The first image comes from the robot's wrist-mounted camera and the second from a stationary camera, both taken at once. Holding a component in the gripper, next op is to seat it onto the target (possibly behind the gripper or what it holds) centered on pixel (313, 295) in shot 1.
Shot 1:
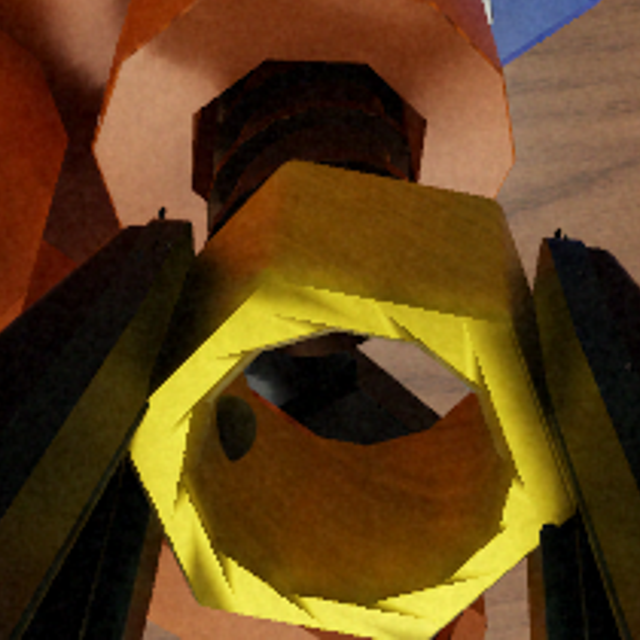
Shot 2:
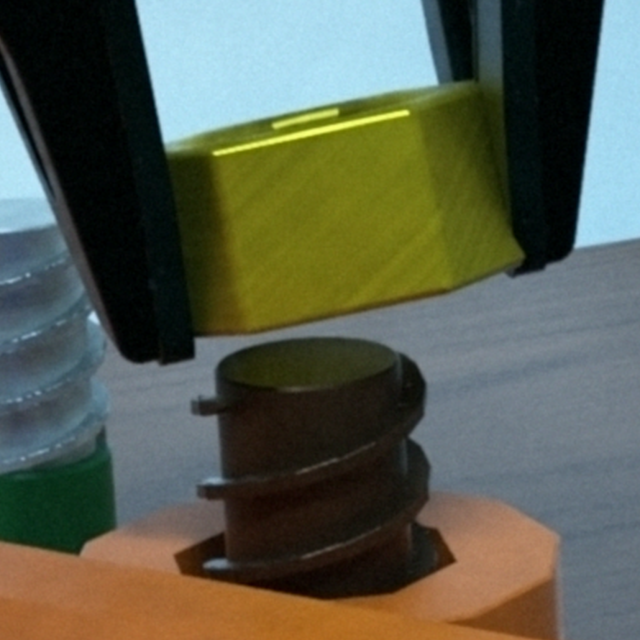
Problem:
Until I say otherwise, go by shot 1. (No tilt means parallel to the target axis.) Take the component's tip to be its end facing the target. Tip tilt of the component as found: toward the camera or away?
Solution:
As found, the tip is tilted 12° away from the camera.
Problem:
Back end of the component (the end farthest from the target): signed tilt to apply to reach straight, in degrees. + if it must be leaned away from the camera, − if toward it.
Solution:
12°
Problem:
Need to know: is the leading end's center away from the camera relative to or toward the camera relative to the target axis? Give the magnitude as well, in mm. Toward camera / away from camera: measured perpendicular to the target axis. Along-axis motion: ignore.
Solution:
toward, 0.6 mm
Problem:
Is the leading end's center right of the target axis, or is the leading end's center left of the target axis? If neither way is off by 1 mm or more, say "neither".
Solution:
right
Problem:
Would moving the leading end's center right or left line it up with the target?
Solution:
left
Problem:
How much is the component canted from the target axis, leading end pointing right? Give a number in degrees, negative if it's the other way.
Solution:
6
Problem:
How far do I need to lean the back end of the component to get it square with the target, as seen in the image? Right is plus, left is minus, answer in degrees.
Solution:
6°
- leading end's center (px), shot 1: [359, 329]
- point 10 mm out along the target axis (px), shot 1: [315, 390]
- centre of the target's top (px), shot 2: [306, 360]
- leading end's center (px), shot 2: [345, 300]
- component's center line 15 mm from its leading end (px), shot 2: [309, 128]
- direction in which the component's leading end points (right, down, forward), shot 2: [0.21, 0.97, 0.12]
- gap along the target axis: 4.7 mm
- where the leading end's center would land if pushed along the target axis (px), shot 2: [347, 353]
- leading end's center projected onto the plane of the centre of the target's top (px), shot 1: [356, 287]
